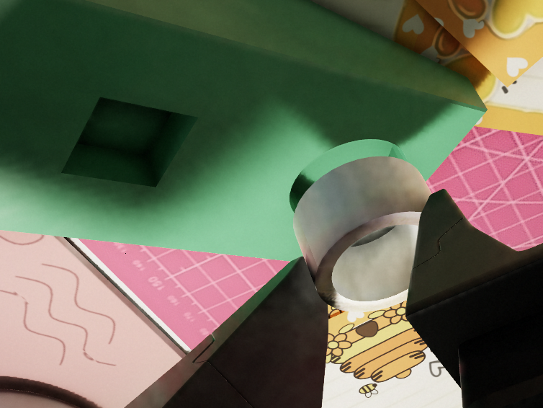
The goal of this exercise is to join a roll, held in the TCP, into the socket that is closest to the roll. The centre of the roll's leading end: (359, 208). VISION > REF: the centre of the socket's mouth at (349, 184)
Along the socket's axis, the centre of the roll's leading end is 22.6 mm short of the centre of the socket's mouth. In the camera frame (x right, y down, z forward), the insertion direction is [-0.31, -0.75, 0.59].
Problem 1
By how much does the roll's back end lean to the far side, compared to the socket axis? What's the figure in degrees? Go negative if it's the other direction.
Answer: -5
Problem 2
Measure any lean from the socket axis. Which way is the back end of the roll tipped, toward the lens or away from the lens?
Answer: Toward the lens
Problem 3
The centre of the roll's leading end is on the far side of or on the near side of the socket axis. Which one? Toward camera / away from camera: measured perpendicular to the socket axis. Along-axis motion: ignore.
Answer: near side
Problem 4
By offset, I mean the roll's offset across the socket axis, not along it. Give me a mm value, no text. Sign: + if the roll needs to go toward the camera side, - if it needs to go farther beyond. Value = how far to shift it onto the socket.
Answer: -19.3
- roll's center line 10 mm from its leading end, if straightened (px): (374, 239)
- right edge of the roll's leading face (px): (423, 179)
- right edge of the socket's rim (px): (406, 157)
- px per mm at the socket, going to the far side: 2.1
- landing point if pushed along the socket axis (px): (330, 144)
